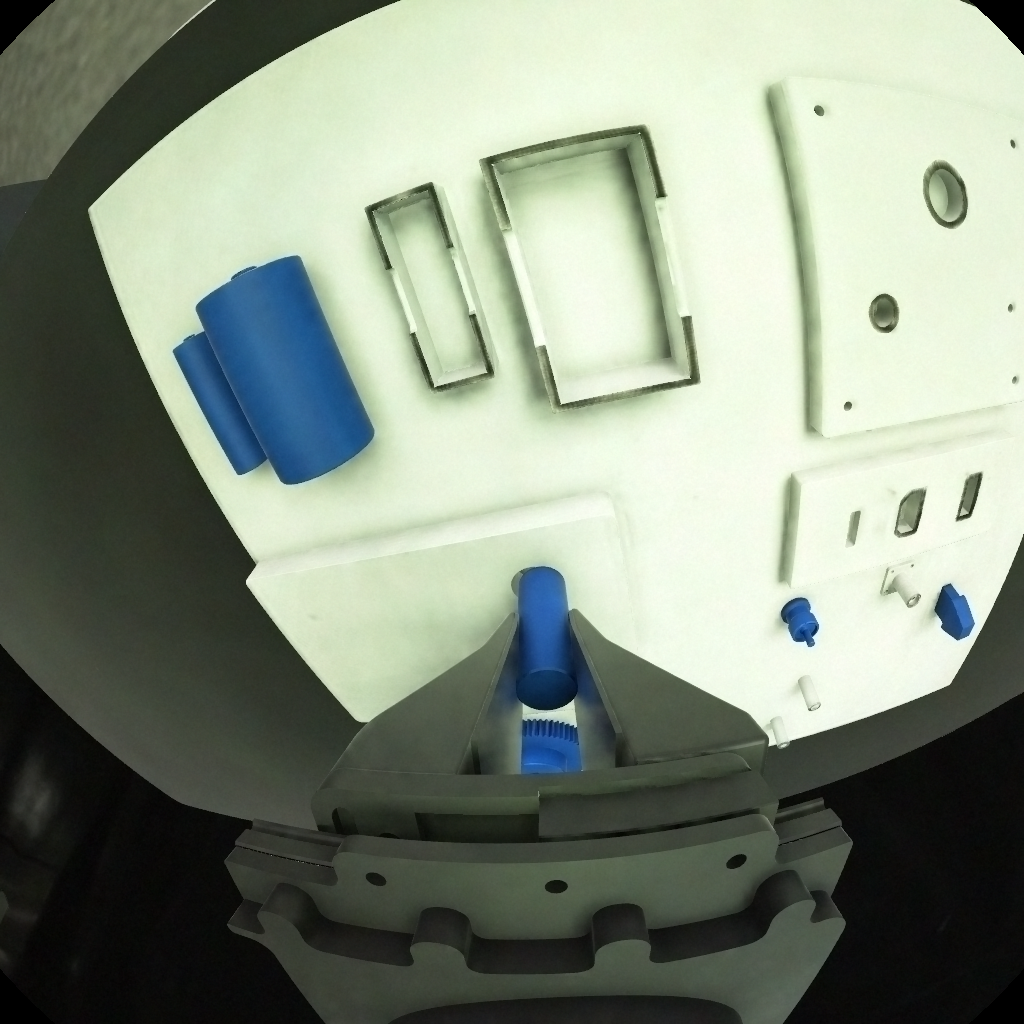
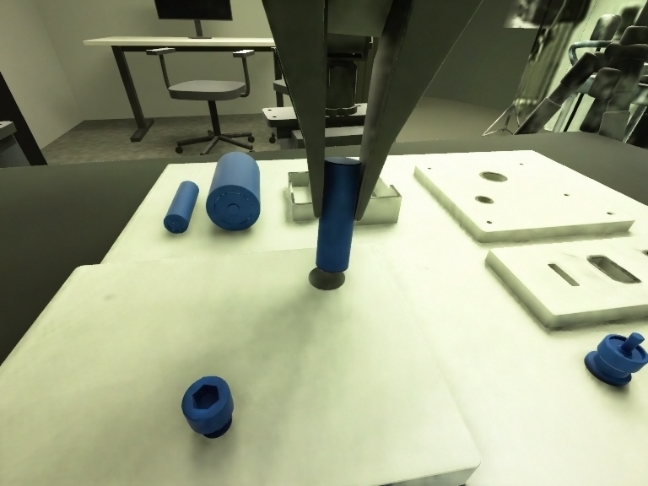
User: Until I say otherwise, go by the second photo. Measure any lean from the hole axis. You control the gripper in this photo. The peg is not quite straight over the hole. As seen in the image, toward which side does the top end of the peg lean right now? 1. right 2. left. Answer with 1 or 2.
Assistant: 1
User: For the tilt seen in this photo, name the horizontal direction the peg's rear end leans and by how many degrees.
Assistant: Right, 3.1°
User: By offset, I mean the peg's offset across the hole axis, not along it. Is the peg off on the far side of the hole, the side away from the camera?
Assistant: Yes
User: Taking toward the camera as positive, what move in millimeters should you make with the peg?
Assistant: 4 mm
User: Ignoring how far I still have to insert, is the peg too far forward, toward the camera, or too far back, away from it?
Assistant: It's too far back.
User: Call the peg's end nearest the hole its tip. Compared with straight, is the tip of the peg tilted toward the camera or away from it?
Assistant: The tip is tilted 10.1° toward the camera.
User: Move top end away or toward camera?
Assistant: toward
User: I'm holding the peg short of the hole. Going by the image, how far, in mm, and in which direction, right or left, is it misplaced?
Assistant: 2 mm, right
